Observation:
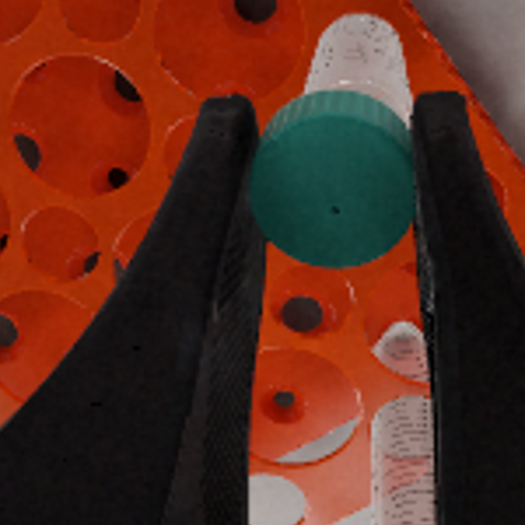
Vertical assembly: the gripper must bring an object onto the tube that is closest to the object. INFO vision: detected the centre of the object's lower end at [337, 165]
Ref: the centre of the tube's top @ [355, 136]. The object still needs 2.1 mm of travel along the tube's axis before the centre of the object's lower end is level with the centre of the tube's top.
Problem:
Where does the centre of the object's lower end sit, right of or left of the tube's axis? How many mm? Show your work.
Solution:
Leading end at [337, 165], tube at [355, 136]
Gap along the axis ≈ 2.1 mm
Pushed straight on, it lands at [337, 161]
Its miss has a component of 17.8 px left
Scale that way ≈ 7.54 px/mm
Offset = 17.8 / 7.54 = 2.4 mm
Answer: left, 2.4 mm
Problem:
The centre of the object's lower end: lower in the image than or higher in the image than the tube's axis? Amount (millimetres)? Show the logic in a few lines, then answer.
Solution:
Leading end at [337, 165], tube at [355, 136]
Gap along the axis ≈ 2.1 mm
Pushed straight on, it lands at [337, 161]
Its miss has a component of 24.8 px down in the image
Scale that way ≈ 7.18 px/mm
Offset = 24.8 / 7.18 = 3.5 mm
Answer: lower, 3.5 mm
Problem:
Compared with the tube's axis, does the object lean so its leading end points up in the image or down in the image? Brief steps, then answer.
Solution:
Leading end at [337, 165]
10 mm back along its center line: [333, 193]
If it were straight, that would be at [335, 186]
The difference has a component of 7.5 px down in the image
At about 7.72 px/mm, that's 7.5 / 7.72 = 1.0 mm
Its tail end leans asin(1.0 / 10) = 6° that way, so its leading end points up in the image
Answer: up
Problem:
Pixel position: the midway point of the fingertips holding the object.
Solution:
[337, 133]
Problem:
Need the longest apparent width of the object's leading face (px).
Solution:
164 px
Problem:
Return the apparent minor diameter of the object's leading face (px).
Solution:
149 px
